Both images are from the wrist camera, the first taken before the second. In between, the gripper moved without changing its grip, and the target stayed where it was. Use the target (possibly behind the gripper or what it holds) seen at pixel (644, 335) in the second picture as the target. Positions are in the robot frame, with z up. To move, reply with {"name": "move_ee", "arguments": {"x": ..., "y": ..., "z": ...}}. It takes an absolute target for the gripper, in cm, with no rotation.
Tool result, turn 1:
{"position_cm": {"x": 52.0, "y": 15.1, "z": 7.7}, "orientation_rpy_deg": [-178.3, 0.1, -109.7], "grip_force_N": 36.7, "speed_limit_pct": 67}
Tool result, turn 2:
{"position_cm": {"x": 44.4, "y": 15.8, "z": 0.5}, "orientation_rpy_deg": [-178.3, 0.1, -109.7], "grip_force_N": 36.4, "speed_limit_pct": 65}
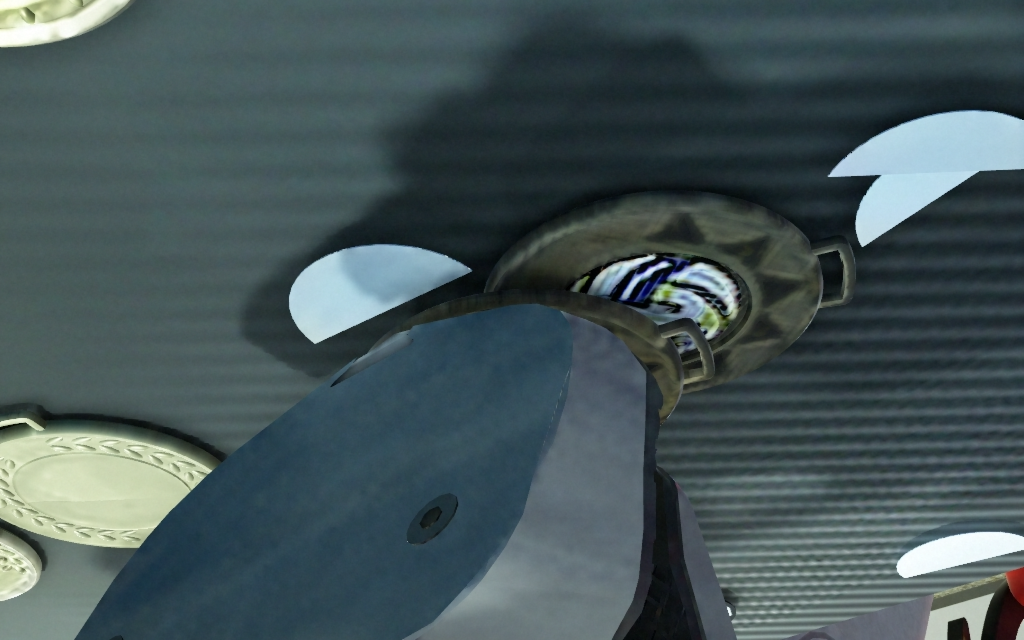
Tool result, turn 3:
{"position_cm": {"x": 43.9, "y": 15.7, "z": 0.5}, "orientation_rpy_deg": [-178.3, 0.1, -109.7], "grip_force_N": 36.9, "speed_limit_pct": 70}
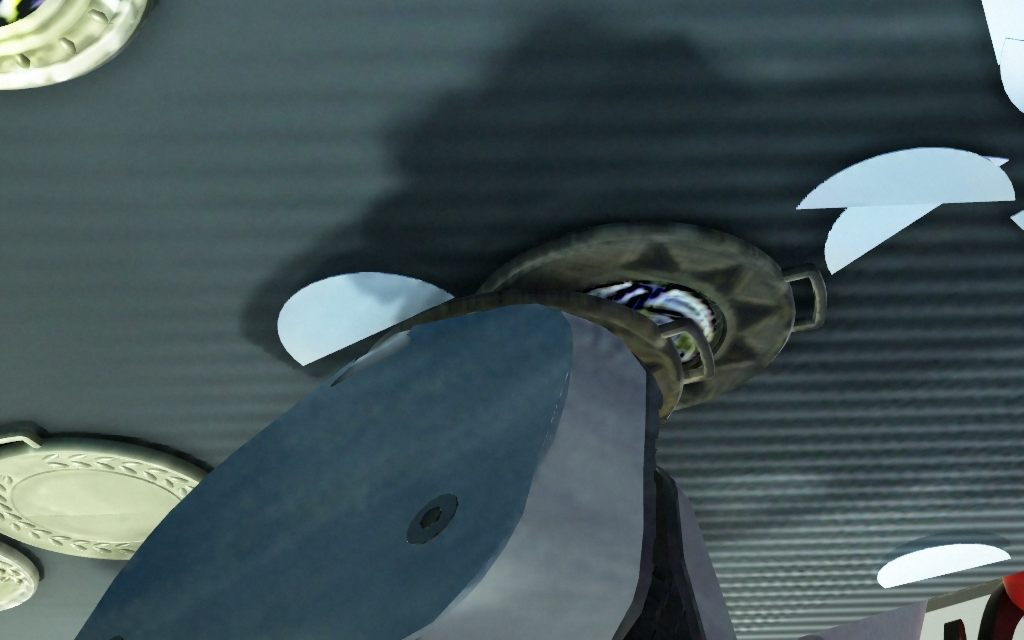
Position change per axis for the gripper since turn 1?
{"x": -8.1, "y": 0.6, "z": -7.2}
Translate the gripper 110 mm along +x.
{"name": "move_ee", "arguments": {"x": 54.9, "y": 15.7, "z": 0.5}}
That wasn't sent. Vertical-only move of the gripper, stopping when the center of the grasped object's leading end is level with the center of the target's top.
{"name": "move_ee", "arguments": {"x": 43.9, "y": 15.7, "z": 0.2}}
